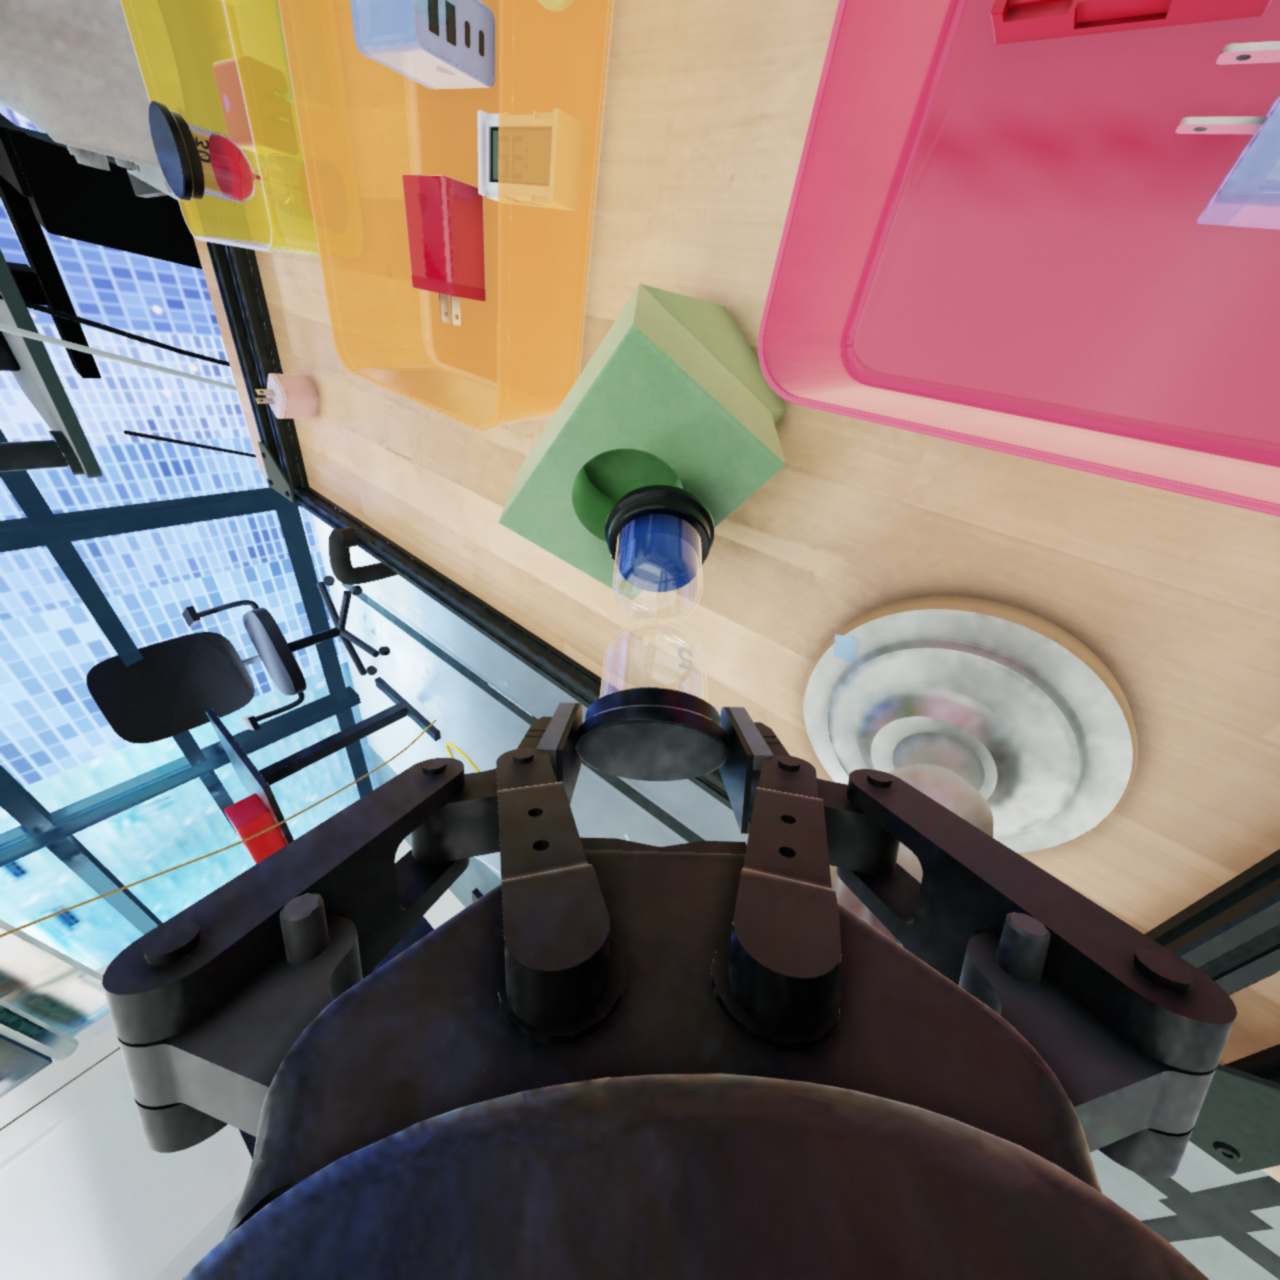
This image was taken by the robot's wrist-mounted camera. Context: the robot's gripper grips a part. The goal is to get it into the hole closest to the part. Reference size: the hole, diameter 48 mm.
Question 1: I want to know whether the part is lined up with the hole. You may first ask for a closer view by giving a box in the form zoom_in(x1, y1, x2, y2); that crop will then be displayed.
zoom_in(450, 420, 910, 880)
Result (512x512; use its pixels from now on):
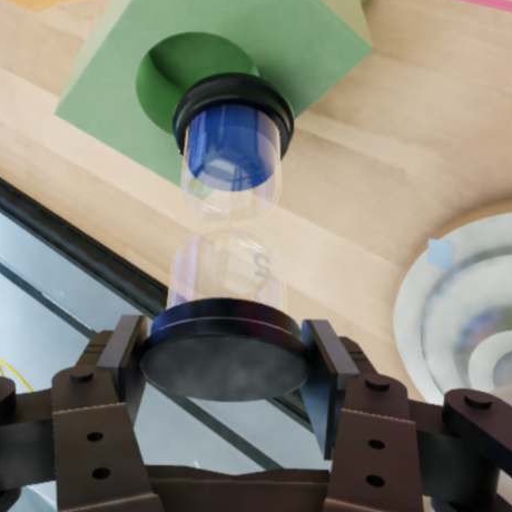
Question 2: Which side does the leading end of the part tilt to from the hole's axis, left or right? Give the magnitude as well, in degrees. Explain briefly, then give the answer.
Leading end at x=233, y=122
50 mm back along its center line: x=229, y=223
If it were straight, that would be at x=230, y=217
The difference has a component of 0.2 px left
At about 3.07 px/mm, that's 0.2 / 3.07 = 0.1 mm
Its rear end leans asin(0.1 / 50) = 0° that way
Final answer: 0°
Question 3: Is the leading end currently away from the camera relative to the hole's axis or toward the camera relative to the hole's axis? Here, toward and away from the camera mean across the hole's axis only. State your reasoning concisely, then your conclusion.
Leading end at x=233, y=122, hole at x=198, y=91
Gap along the axis ≈ 8.5 mm
Pushed straight in, it lands at x=233, y=108
Its miss has a component of 15.0 px away from the camera
Scale that way ≈ 2.19 px/mm
Offset = 15.0 / 2.19 = 6.8 mm
Final answer: away
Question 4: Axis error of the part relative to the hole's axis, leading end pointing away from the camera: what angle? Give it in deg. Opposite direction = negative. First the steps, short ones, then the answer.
If it were straight, the part would be seen about 37° from end-on
It's seen about 40° from end-on
Its rear end leans 40 - 37 = 3° away from the camera, so its leading end points toward the camera
Final answer: -3
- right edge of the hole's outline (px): x=260, y=95
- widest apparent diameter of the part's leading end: 120 px
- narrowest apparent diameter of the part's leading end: 94 px
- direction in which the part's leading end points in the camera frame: [0.05, -0.81, 0.59]
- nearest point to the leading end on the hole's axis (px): x=196, y=104
